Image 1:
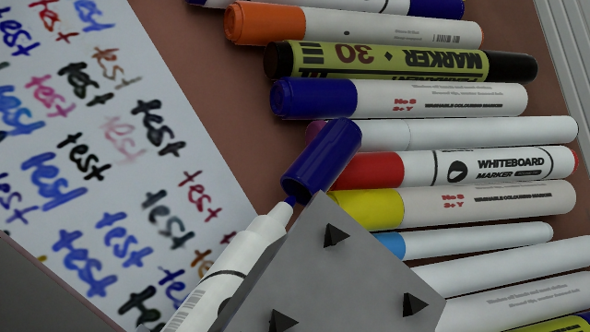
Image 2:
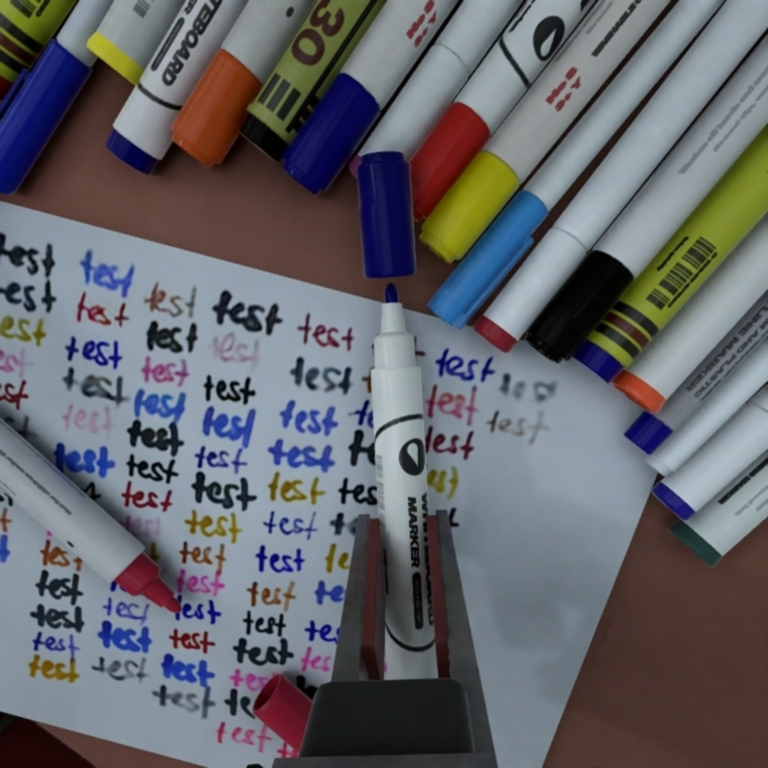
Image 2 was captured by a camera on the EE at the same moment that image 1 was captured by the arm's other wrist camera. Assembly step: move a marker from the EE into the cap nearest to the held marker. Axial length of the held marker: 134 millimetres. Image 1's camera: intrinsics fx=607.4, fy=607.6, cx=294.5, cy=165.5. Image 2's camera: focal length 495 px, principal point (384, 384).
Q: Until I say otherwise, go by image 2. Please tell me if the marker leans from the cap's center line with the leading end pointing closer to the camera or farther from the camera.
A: farther
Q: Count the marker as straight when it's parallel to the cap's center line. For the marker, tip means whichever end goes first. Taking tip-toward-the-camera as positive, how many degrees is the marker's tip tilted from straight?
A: -13.7 degrees
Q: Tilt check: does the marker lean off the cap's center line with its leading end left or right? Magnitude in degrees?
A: 0.4° right
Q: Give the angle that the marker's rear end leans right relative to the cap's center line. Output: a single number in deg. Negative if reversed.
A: -0.4
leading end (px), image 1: (294, 196)
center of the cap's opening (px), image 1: (297, 192)
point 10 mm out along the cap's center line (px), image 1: (281, 212)
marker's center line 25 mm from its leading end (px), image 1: (259, 243)
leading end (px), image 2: (390, 282)
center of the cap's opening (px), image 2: (390, 275)
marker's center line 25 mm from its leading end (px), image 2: (395, 361)
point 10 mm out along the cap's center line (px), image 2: (392, 307)
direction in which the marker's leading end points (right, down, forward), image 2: [-0.06, -1.00, -0.03]
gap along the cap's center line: 2.0 mm
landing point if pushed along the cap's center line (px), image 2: (390, 275)
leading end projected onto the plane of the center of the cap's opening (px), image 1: (297, 192)
